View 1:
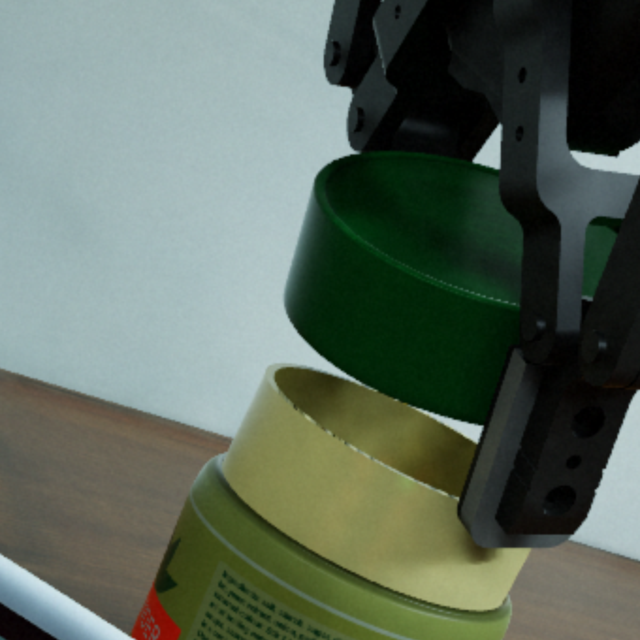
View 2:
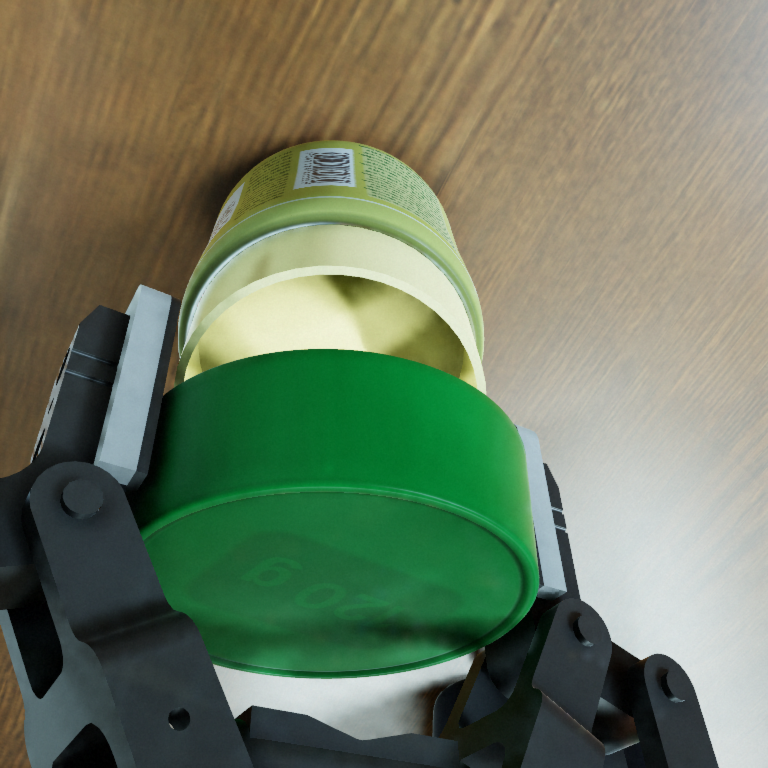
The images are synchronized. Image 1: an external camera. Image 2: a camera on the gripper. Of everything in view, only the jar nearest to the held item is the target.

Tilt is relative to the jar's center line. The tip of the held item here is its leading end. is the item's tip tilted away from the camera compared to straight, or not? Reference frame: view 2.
no
